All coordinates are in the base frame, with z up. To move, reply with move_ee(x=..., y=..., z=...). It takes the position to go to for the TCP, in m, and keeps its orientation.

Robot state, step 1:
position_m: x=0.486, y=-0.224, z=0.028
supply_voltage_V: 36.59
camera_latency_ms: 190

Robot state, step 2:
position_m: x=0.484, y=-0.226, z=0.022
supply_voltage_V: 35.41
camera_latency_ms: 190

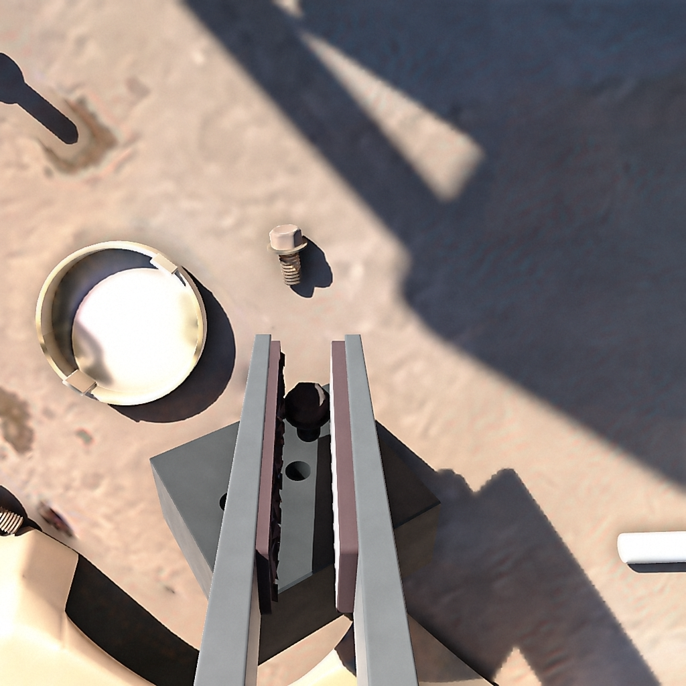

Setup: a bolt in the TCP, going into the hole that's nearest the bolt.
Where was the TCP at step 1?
x=0.486, y=-0.224, z=0.028
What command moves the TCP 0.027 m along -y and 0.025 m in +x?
move_ee(x=0.509, y=-0.253, z=0.022)
